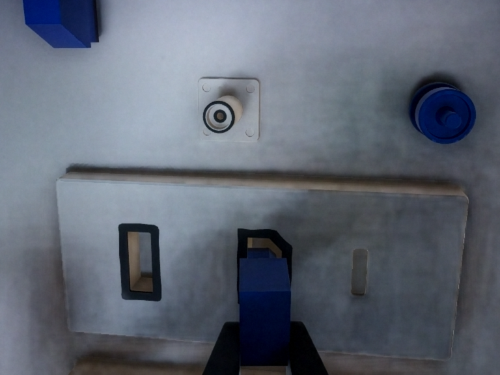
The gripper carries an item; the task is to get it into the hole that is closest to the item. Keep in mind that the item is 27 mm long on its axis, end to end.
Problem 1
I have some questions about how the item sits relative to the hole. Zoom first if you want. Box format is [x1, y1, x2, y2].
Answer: [170, 190, 340, 360]
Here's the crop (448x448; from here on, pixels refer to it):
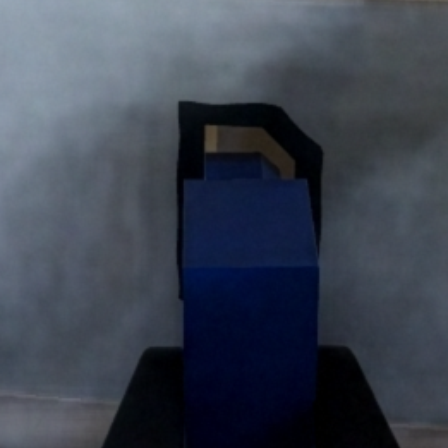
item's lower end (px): [241, 221]
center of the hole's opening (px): [248, 206]
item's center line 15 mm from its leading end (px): [245, 297]
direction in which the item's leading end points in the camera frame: [-0.01, -0.35, 0.94]
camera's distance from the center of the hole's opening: 16.4 cm
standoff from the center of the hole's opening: 4 mm
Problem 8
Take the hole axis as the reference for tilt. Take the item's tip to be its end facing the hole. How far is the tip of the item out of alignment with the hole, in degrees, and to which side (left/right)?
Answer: 9 degrees, left
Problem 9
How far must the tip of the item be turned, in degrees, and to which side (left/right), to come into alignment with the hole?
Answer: 9 degrees, right
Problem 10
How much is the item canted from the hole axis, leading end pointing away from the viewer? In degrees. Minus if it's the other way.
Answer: -4
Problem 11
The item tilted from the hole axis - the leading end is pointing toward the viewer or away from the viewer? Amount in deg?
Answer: 4° toward
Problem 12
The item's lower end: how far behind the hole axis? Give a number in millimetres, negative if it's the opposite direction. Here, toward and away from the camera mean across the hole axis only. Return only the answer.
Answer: 0
